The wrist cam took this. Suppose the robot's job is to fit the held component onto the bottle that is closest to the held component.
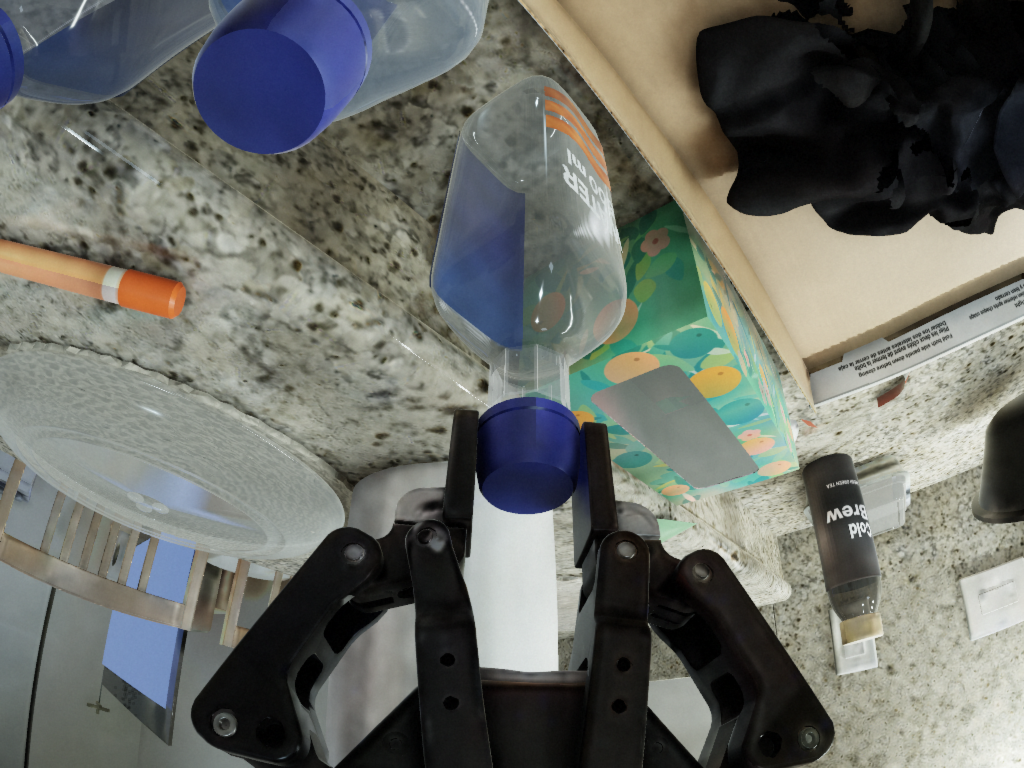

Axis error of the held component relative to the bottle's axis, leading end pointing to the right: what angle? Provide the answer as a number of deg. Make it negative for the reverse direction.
-1
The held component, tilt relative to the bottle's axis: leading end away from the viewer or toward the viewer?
away
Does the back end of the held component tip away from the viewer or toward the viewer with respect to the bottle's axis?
toward
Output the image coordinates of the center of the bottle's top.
(529, 412)
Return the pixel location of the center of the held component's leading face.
(527, 431)
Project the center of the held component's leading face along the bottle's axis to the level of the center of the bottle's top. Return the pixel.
(527, 412)
